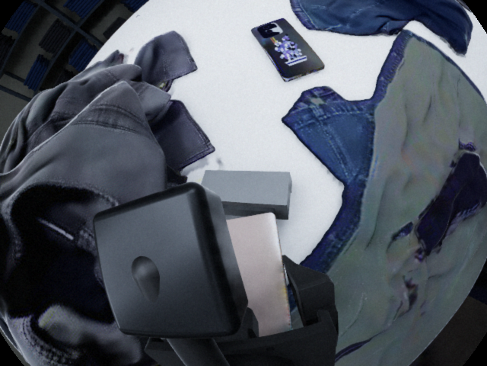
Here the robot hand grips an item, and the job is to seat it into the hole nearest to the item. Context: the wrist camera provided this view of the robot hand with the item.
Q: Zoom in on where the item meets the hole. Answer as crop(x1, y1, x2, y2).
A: crop(160, 180, 330, 350)
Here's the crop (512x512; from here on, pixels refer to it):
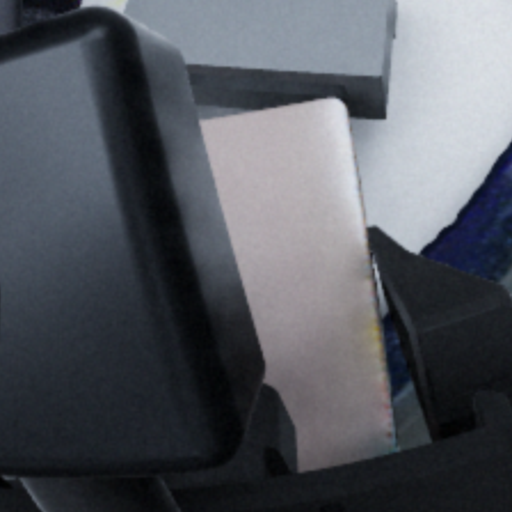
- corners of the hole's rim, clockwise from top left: (152, 70), (345, 84), (348, 97), (163, 82)

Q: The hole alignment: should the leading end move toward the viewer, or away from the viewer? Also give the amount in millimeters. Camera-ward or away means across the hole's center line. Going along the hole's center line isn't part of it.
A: Can't tell exactly from this view: somewhere between 0.0 mm and 10.0 mm away. A closer look or another angle would help.
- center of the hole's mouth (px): (248, 84)
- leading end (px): (247, 116)

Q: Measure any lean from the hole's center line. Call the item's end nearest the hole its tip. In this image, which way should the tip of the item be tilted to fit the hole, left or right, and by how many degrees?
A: Right, 14.8 degrees

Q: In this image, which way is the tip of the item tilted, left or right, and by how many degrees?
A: Left, 14.8 degrees
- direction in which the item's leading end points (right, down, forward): [-0.09, -0.83, 0.55]

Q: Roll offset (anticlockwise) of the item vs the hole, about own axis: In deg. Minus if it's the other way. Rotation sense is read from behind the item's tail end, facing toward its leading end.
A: -0.4
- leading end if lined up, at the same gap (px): (241, 116)
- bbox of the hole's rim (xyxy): [152, 70, 348, 97]

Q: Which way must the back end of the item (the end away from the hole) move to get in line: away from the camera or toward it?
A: Away from the camera
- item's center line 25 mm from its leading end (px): (254, 184)
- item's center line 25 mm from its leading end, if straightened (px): (234, 185)
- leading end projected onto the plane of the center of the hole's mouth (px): (254, 83)
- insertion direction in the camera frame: [0.18, -0.86, 0.47]
